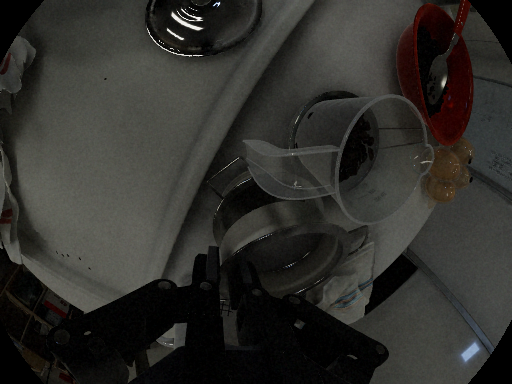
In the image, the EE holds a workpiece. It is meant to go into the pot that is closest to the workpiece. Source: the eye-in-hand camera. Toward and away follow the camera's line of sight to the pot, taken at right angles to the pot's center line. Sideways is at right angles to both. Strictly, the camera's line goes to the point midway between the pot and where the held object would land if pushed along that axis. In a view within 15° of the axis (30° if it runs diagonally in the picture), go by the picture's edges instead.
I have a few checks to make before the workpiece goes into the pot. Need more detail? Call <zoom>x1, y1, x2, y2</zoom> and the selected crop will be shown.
<zoom>190, 120, 370, 300</zoom>
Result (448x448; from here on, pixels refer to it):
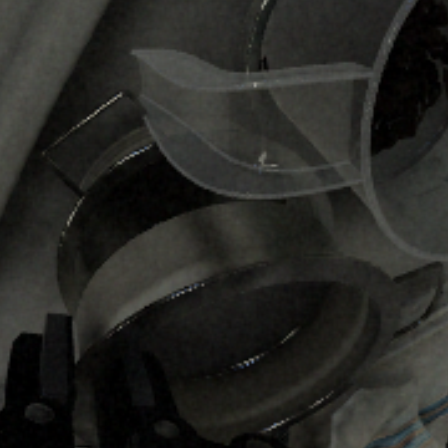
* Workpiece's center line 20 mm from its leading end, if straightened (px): [230, 349]
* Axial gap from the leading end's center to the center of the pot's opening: 17.4 mm
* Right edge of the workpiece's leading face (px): [334, 252]
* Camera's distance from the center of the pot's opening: 16.7 cm
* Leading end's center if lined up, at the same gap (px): [217, 300]
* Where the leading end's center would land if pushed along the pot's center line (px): [198, 272]
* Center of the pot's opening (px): [203, 268]

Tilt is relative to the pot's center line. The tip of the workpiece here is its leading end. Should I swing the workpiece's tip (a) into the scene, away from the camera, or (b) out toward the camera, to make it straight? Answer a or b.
a

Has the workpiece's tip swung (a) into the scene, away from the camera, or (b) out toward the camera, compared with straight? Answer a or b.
b
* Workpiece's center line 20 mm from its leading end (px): [232, 356]
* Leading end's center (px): [212, 304]
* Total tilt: 11°
